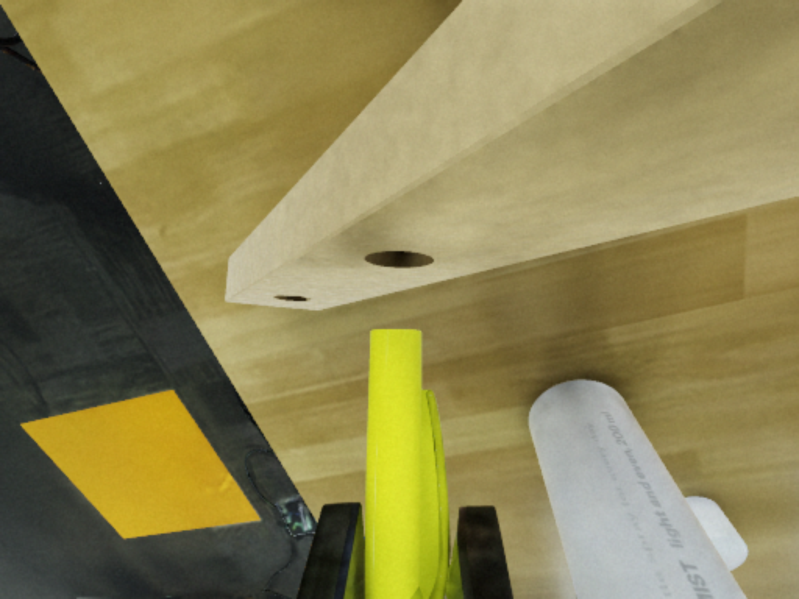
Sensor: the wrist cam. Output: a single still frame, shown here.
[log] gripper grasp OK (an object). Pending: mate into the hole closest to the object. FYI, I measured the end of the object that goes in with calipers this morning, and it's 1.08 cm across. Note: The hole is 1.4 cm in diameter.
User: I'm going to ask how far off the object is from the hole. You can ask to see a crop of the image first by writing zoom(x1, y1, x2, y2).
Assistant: zoom(190, 150, 580, 540)
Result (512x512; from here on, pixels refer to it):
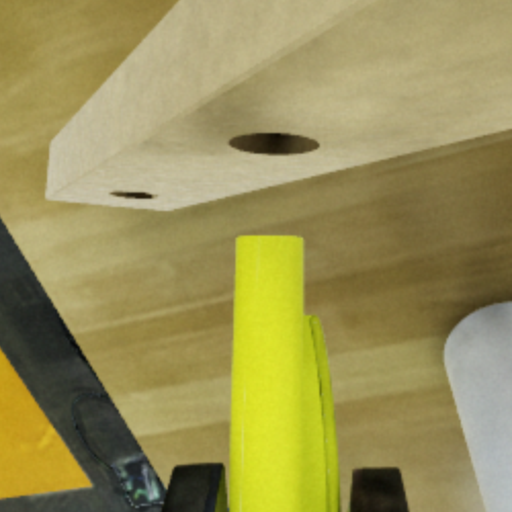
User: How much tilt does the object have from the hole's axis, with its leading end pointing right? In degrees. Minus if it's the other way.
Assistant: -1
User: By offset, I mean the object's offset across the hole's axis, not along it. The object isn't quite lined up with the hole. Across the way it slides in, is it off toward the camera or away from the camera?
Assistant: away
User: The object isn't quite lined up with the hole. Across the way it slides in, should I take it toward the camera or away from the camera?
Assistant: toward
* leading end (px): [269, 236]
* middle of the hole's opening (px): [274, 144]
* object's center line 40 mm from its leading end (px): [268, 505]
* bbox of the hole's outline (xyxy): [228, 133, 319, 155]
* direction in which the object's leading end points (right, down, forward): [0.00, -0.99, 0.13]
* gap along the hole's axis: 14 mm
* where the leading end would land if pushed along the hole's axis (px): [272, 152]
